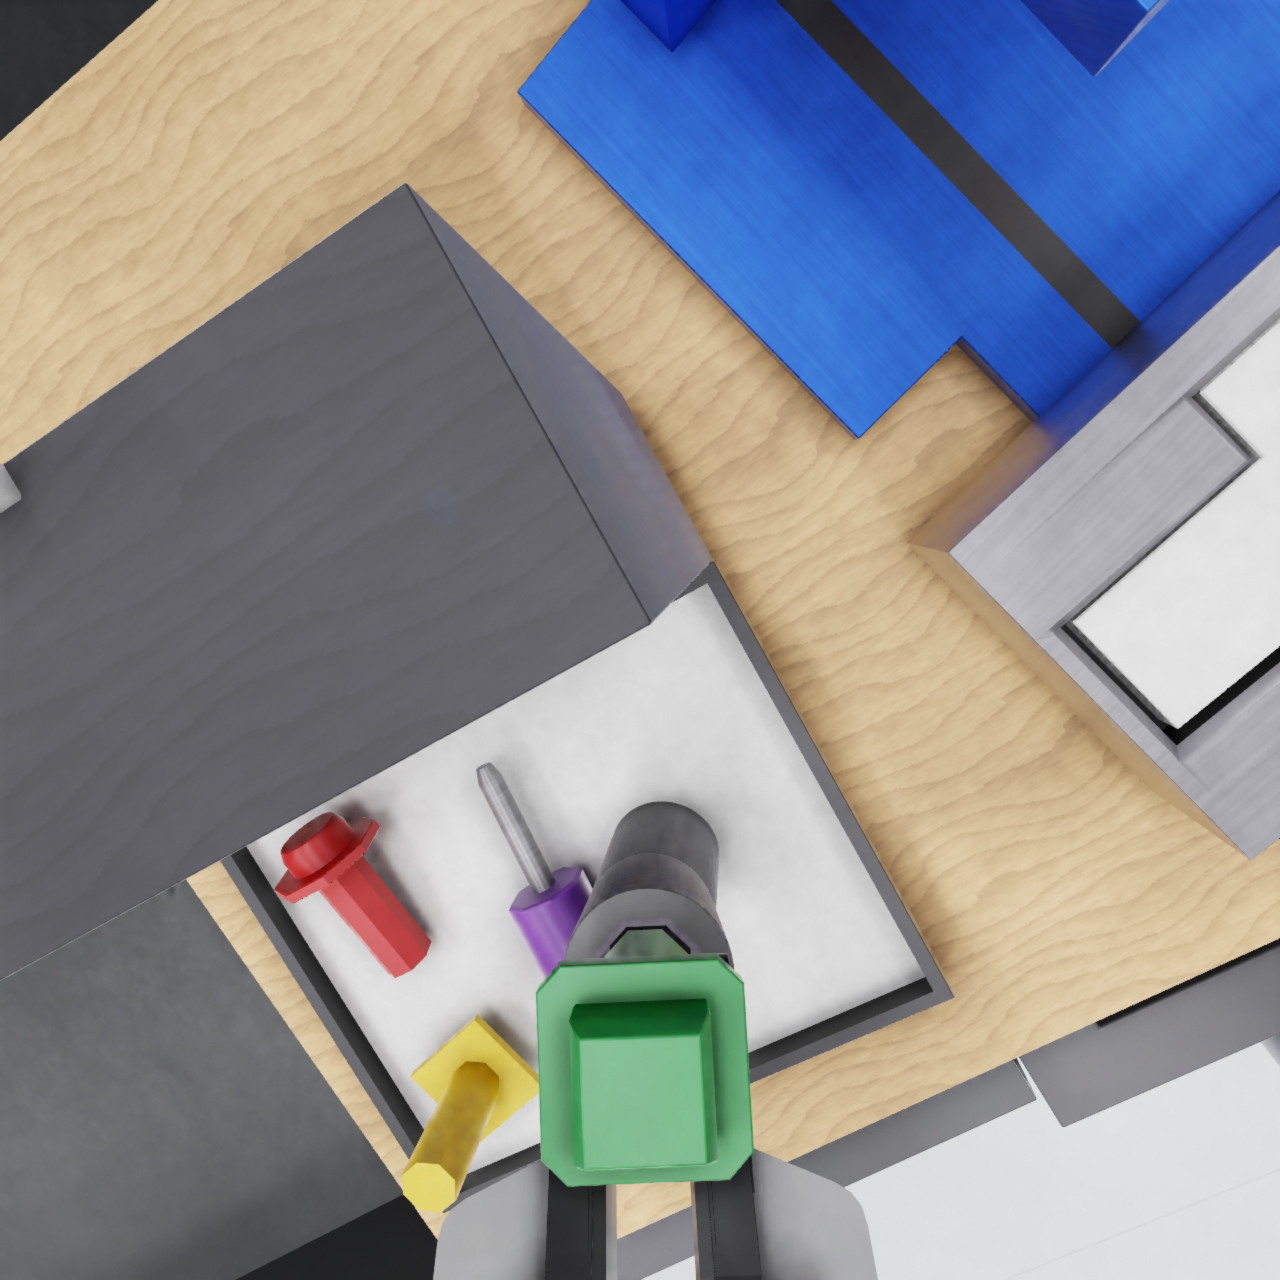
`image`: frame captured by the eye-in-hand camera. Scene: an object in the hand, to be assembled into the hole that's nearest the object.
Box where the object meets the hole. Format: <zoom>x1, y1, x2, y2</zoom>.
<zoom>490, 750, 790, 1050</zoom>
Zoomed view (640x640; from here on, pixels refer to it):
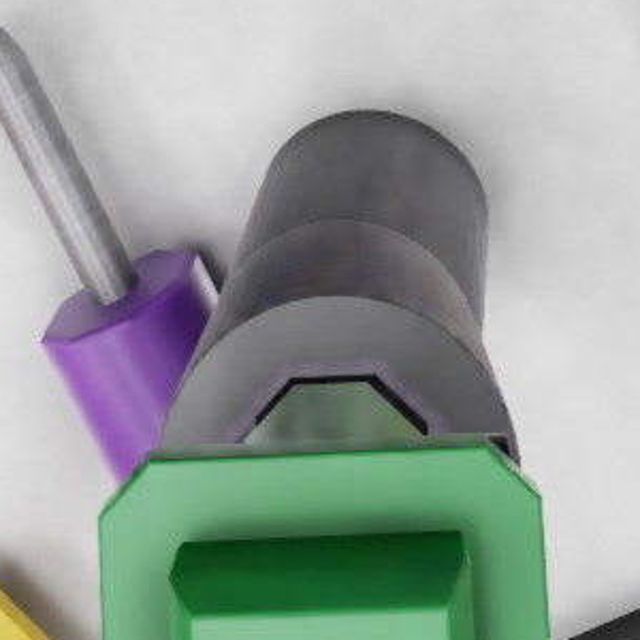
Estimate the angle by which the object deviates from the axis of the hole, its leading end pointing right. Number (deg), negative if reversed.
0
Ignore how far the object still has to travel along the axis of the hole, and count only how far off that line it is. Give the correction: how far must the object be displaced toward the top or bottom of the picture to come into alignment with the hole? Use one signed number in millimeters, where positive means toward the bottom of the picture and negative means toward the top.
+3.2 mm
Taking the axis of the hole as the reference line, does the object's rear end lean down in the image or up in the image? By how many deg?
Down, 1°
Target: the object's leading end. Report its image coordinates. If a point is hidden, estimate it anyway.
[334, 474]
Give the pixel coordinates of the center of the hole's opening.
[337, 482]
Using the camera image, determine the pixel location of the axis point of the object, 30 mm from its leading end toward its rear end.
[329, 623]
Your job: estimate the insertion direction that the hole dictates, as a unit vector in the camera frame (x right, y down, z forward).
[0.02, 0.13, 0.99]
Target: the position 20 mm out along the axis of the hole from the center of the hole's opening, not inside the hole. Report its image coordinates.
[334, 560]
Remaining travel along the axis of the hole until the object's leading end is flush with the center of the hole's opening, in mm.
Hard to tell from nearly end-on: probably 1 to 17 mm. A side view would help.
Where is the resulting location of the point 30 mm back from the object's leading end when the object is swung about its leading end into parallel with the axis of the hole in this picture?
[328, 612]
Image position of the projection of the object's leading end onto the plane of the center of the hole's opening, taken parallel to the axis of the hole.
[336, 439]
